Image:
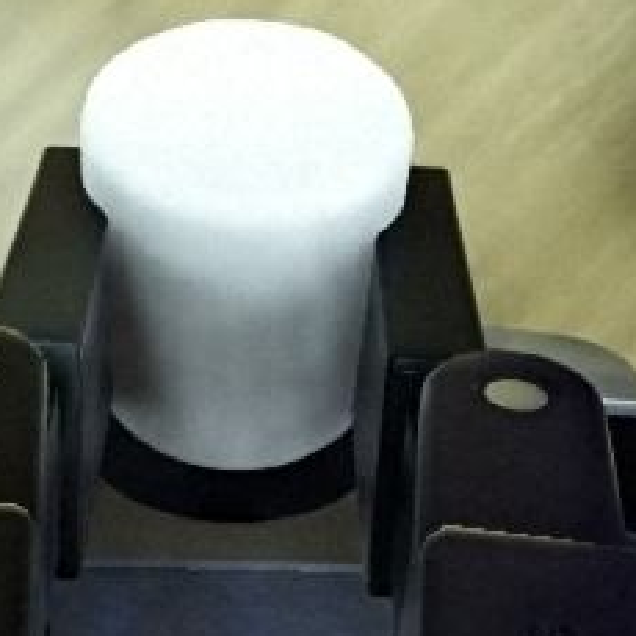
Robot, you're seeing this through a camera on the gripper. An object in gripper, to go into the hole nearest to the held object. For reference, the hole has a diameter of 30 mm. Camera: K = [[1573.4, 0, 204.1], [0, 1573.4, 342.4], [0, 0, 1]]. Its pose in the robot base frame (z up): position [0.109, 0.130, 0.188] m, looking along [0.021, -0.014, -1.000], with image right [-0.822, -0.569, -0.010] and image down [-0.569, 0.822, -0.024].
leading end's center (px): [233, 376]
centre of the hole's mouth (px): [228, 438]
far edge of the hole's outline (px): [231, 366]
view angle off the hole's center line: 58 degrees
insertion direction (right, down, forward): [-0.03, 0.88, 0.48]
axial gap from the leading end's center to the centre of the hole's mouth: 10.0 mm
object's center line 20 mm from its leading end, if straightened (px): [242, 185]
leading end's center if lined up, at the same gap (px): [232, 353]
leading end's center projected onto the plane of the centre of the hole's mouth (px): [228, 462]
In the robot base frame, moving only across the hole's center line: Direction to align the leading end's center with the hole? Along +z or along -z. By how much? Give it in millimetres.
4.0 mm -z
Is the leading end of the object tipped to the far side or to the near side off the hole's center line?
far side
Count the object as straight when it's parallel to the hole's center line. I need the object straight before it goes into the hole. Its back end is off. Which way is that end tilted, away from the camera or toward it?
Toward the camera.
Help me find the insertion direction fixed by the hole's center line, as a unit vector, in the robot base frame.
[-0.46, 0.74, -0.50]
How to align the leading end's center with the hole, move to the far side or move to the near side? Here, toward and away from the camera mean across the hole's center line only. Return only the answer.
far side
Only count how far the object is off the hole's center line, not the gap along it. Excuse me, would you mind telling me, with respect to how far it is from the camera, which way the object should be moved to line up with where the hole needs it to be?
Farther from the camera
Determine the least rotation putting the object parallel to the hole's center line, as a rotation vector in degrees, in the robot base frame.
[14, 9, 0]
